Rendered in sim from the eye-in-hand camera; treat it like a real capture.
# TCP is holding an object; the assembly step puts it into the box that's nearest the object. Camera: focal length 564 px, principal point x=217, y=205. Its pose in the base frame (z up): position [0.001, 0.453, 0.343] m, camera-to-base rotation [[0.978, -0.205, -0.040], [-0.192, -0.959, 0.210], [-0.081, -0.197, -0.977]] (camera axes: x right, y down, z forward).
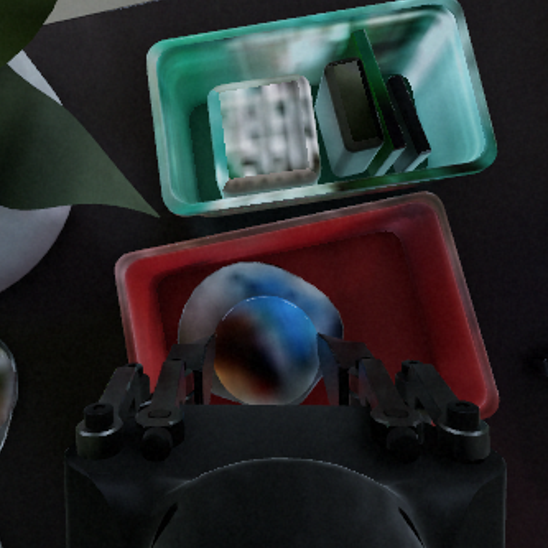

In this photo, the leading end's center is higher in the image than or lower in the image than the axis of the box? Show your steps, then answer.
Leading end at x=260, y=333, box at x=297, y=331
Gap along the axis ≈ 2.2 mm
Pushed straight in, it lands at x=260, y=333
Its miss has a component of 2.5 px toward the bottom of the picture
Scale that way ≈ 2.42 px/mm
Offset = 2.5 / 2.42 = 1.0 mm
So: lower
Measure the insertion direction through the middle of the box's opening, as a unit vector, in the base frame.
[0.00, 0.00, -1.00]
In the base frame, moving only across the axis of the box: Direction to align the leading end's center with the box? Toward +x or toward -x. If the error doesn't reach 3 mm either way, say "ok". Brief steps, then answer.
Move to the right ≈ 16.0 mm, along [0.98, -0.19, 0.00]
Move toward the bottom of the picture ≈ -1.0 mm, along [-0.19, -0.98, 0.00]
x: 16.0 × 0.98 + -1.0 × -0.19 = 15.9 mm
So: +x
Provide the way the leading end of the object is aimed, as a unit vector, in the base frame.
[-0.01, 0.00, -1.00]
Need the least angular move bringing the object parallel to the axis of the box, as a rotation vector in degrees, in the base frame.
[0, -1, 0]
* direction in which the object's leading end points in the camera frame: [0.07, 0.20, 0.98]
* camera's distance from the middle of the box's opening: 24.6 cm
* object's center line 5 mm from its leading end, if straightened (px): x=259, y=334
